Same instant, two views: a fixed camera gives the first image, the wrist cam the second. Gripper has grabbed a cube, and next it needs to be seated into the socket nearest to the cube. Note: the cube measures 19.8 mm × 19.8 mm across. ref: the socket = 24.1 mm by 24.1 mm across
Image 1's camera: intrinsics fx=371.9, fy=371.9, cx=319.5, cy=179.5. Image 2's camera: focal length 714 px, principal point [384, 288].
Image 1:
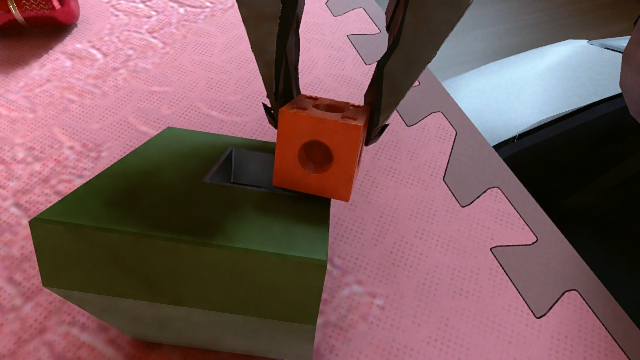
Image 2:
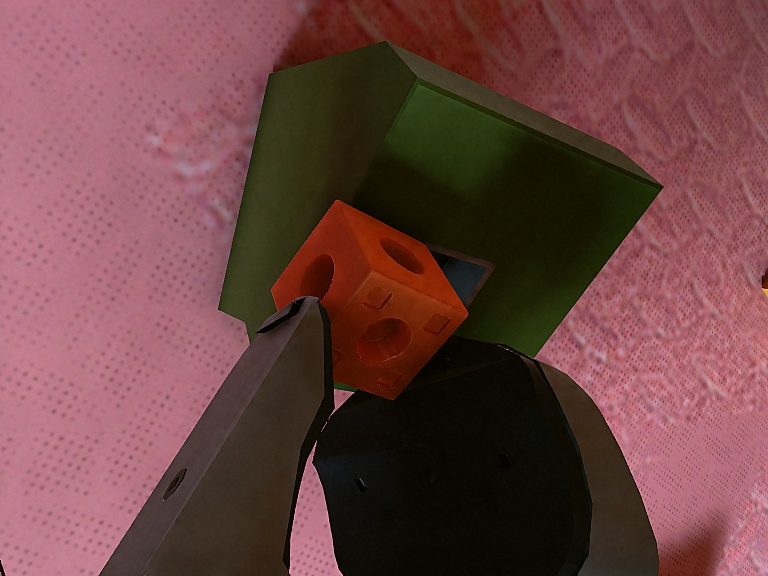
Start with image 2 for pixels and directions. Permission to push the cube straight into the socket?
No. Roll the cube 9 deg counterclockwise, as seen from its tail end. Move the cube 0.0062 m right and 0.0159 m away from the camera. Then push it straight in.

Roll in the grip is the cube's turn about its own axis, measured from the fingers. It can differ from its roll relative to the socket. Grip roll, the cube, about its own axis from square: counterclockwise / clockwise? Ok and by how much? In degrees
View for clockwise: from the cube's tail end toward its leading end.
10 deg clockwise
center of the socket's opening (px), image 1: [263, 168]
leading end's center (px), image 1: [318, 178]
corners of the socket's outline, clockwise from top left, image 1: [232, 148], [308, 159], [300, 194], [207, 180]
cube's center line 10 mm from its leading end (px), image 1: [323, 144]
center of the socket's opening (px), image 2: [405, 303]
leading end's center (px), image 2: [349, 266]
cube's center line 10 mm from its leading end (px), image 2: [365, 301]
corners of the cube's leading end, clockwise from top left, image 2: [336, 197], [425, 243], [360, 325], [269, 289]
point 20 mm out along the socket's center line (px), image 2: [443, 377]
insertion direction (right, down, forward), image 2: [-0.30, -0.60, 0.74]
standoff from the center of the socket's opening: 0.0022 m
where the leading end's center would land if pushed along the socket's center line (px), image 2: [345, 258]
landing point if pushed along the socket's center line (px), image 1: [317, 186]

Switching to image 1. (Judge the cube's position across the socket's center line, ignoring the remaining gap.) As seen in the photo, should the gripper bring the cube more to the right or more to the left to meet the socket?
It should bring it more to the left.
